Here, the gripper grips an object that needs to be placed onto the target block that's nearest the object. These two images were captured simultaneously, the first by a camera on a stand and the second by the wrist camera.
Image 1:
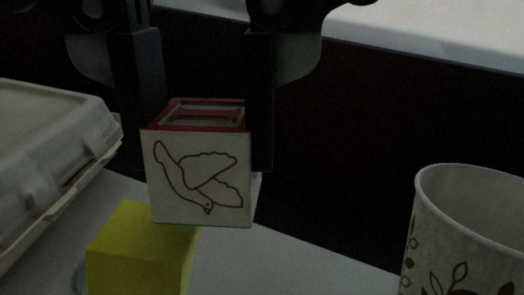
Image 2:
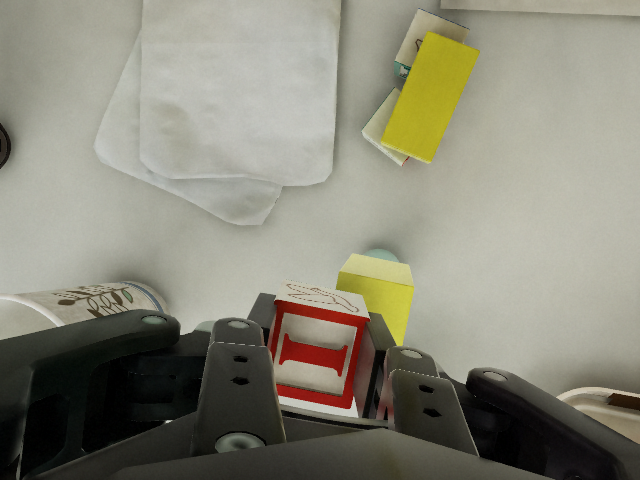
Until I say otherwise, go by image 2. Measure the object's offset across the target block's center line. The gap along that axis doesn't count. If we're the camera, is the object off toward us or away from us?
away from us
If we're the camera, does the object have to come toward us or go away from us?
toward us
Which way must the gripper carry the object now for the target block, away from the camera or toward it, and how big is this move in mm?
Toward the camera, 7.9 mm.
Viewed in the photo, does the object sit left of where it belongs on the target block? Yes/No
Yes
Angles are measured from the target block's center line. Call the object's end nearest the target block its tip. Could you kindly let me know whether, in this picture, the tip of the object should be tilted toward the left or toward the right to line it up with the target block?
The tip should be tilted toward the right.
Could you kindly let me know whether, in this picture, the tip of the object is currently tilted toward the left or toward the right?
The tip is tilted toward the left.
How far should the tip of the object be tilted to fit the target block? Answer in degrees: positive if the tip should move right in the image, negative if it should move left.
+8°
